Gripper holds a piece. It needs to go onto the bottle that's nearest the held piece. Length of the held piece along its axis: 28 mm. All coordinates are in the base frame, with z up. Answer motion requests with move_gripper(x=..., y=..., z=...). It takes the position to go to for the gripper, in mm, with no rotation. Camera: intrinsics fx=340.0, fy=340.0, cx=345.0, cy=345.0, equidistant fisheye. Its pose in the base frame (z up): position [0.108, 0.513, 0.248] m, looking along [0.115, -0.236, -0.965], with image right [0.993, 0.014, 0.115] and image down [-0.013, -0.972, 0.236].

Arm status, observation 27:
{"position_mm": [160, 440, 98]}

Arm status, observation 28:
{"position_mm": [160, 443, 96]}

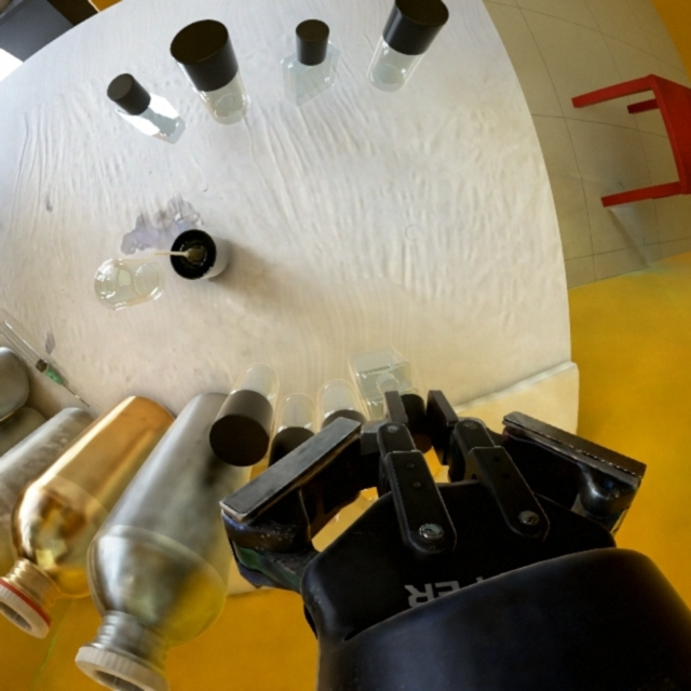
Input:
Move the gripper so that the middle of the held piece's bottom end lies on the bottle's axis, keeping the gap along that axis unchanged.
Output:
move_gripper(x=156, y=445, z=96)
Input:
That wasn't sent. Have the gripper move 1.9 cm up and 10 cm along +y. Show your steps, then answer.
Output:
Now at [160, 443, 96]
Move by [0, 100, 19]
x: 160 + 0 = 160
y: 443 + 100 = 543
z: 96 + 19 = 115
Answer: move_gripper(x=160, y=543, z=115)
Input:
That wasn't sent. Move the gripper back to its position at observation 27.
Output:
move_gripper(x=160, y=440, z=98)
